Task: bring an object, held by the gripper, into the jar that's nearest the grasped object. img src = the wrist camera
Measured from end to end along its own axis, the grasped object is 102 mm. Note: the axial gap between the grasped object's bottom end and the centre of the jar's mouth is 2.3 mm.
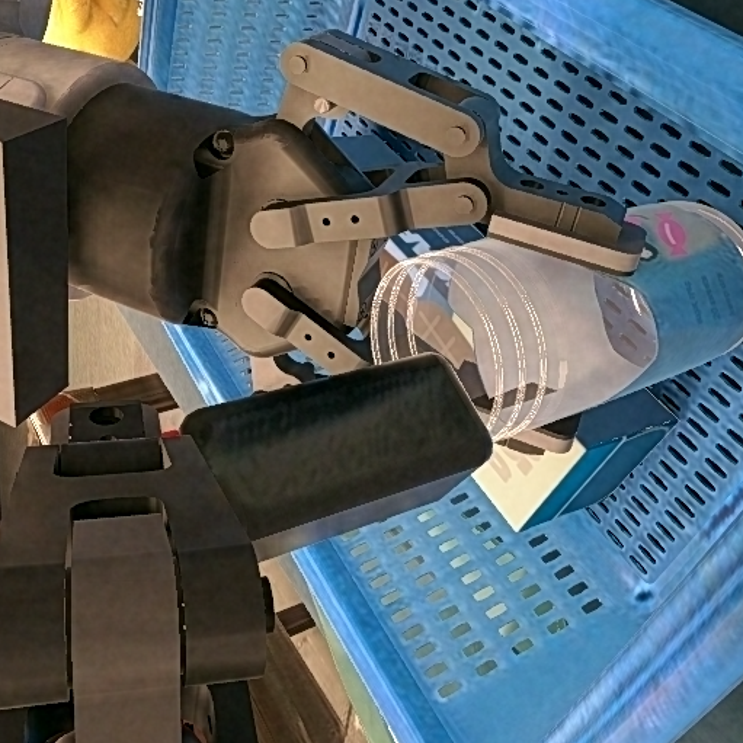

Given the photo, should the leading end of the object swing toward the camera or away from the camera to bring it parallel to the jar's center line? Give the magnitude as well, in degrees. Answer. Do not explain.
toward, 0.4°

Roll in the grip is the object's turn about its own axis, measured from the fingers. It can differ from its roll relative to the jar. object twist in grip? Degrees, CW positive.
+31.6°

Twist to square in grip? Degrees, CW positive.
-31.6°

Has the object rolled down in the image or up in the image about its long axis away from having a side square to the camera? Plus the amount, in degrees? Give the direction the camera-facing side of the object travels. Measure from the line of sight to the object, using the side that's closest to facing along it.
up, 16.5°

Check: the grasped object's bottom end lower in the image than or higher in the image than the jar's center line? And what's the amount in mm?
lower, 18.0 mm

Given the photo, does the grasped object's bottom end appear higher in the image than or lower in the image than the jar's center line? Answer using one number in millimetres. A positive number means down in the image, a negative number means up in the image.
18.0

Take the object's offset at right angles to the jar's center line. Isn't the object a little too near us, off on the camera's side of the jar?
Yes

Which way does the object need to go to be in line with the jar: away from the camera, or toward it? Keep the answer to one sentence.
It needs to go away from the camera.
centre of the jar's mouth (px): [428, 355]
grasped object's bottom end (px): [445, 423]
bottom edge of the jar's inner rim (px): [457, 446]
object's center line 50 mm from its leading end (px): [276, 474]
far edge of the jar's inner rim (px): [380, 371]
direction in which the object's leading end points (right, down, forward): [0.89, -0.14, 0.43]
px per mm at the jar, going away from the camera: 2.3
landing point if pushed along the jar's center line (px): [452, 421]
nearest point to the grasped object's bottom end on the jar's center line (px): [421, 356]
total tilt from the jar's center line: 0.5°
